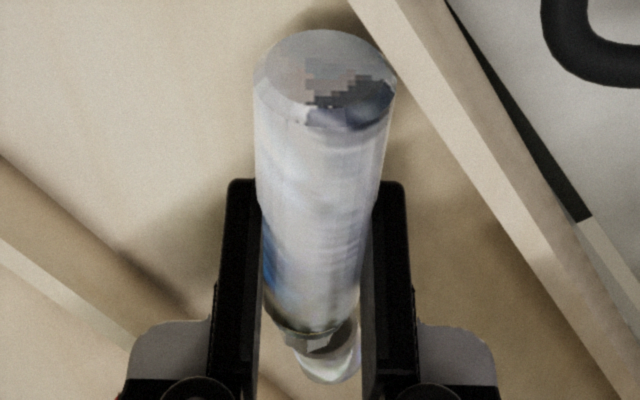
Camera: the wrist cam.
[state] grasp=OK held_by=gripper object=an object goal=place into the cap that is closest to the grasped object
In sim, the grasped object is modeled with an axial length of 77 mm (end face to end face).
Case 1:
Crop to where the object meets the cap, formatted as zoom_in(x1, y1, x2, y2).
zoom_in(90, 90, 400, 400)
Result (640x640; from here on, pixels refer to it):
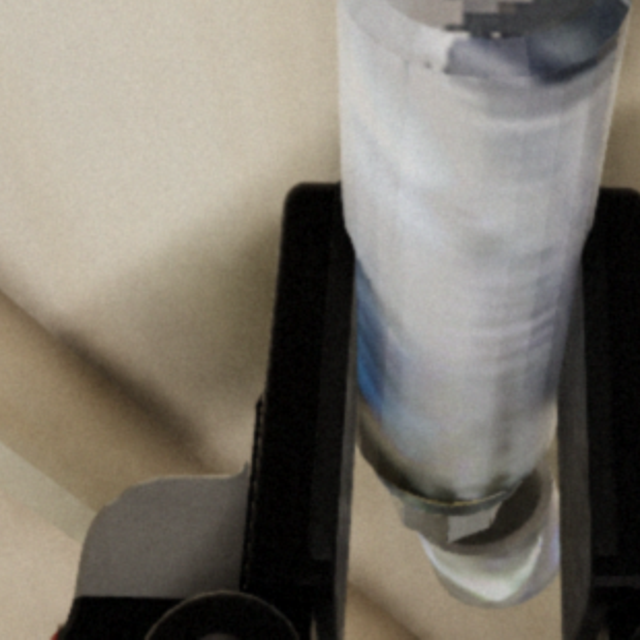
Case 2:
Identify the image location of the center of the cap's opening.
(480, 490)
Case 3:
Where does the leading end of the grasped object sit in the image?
(446, 488)
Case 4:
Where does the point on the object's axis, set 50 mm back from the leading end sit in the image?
(467, 197)
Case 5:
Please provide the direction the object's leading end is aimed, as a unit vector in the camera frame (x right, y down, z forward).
[-0.05, 0.64, 0.77]
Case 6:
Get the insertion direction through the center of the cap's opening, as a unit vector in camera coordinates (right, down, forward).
[0.20, 0.68, 0.70]
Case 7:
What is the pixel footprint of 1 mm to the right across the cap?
8.4
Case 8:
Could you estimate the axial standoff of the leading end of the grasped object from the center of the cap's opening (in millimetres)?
8 mm
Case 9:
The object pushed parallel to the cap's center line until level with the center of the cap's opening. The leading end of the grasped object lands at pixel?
(461, 528)
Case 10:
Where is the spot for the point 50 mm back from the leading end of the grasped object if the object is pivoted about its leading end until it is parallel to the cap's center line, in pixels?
(326, 172)
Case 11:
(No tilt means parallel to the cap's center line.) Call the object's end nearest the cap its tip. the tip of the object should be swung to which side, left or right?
right
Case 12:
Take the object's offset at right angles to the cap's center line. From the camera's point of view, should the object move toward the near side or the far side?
Toward the far side.
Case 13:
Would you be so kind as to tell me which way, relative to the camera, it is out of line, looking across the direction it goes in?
Toward the camera
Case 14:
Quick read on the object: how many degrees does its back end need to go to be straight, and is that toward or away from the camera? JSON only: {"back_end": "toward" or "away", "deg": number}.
{"back_end": "away", "deg": 8.8}
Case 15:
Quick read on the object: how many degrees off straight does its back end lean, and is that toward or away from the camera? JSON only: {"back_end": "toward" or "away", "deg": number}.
{"back_end": "toward", "deg": 8.8}
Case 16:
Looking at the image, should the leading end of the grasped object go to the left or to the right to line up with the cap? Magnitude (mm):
right, 4 mm
